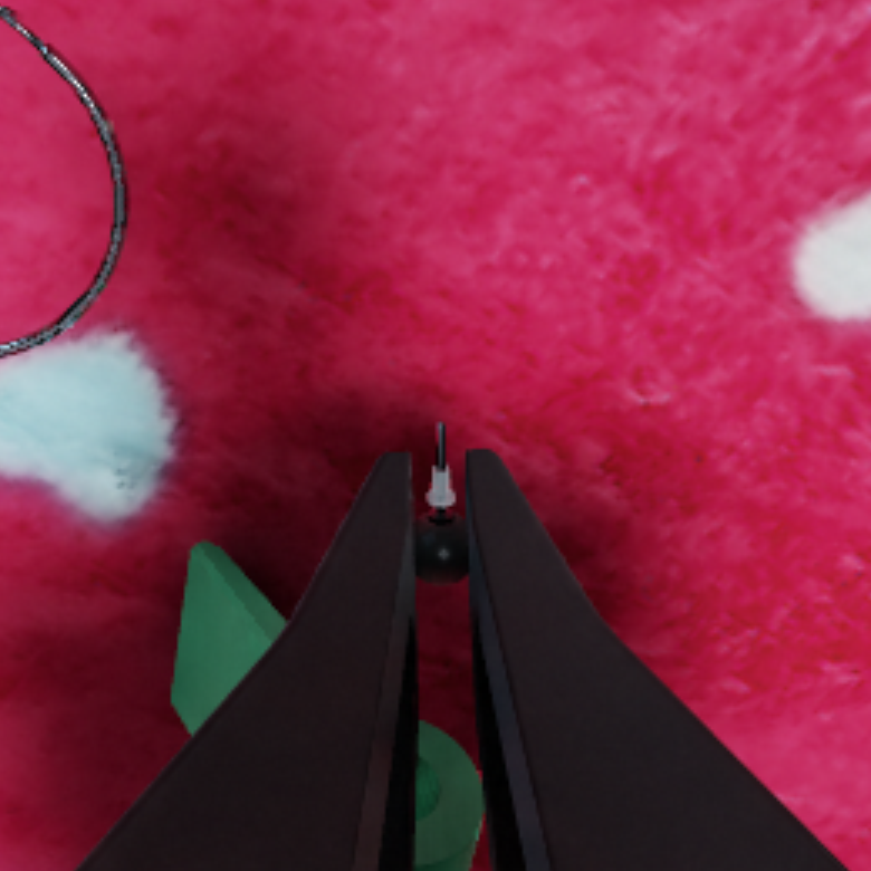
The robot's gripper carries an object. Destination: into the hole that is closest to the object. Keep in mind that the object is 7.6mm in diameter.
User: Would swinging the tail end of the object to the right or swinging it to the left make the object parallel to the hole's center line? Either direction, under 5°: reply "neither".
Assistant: right
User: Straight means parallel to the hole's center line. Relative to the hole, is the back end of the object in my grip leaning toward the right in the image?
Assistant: No
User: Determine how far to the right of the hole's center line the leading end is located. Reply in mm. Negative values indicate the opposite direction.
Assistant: -0.5
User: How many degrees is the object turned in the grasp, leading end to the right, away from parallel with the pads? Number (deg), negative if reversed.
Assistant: -2
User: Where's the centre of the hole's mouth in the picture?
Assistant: [398, 783]
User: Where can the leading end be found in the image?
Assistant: [441, 579]
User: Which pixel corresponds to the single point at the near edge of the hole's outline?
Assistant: [390, 820]
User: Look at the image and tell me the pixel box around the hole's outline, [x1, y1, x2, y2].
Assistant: [356, 748, 440, 822]
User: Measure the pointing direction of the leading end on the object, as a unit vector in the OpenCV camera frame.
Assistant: [0.01, 0.97, 0.25]
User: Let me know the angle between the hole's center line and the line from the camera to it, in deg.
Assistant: 43°
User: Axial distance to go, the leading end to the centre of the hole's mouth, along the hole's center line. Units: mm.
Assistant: 28.1 mm
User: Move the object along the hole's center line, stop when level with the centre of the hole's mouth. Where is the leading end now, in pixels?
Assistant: [394, 781]
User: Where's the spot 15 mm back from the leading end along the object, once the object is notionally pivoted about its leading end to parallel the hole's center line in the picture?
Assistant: [469, 457]
